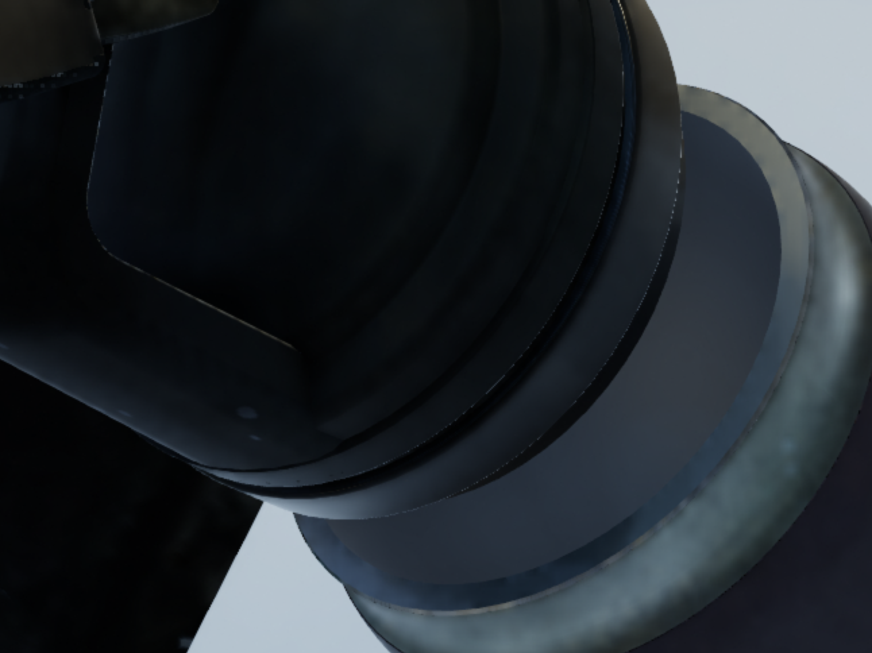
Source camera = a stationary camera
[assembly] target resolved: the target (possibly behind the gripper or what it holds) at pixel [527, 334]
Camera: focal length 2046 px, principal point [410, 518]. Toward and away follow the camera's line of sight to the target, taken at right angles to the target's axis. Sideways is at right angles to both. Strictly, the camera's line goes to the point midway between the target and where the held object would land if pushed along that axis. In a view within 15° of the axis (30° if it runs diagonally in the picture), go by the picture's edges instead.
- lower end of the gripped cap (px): [436, 237]
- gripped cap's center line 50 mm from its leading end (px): [169, 64]
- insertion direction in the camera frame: [0.57, 0.47, 0.68]
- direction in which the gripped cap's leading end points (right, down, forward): [0.57, 0.26, 0.78]
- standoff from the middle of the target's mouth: 13.4 mm
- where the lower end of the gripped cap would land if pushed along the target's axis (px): [495, 295]
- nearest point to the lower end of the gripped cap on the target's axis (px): [468, 276]
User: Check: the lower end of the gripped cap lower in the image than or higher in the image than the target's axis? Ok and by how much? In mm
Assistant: higher, 0.6 mm
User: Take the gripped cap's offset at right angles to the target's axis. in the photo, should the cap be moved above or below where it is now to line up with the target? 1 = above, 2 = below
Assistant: 2
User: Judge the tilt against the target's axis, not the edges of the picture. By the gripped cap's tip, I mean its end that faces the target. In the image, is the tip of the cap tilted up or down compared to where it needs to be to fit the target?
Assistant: up
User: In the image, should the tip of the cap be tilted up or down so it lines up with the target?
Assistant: down
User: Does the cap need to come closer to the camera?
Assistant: Yes.
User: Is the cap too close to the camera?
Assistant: No.
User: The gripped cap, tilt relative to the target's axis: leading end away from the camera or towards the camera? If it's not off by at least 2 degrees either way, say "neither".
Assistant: away
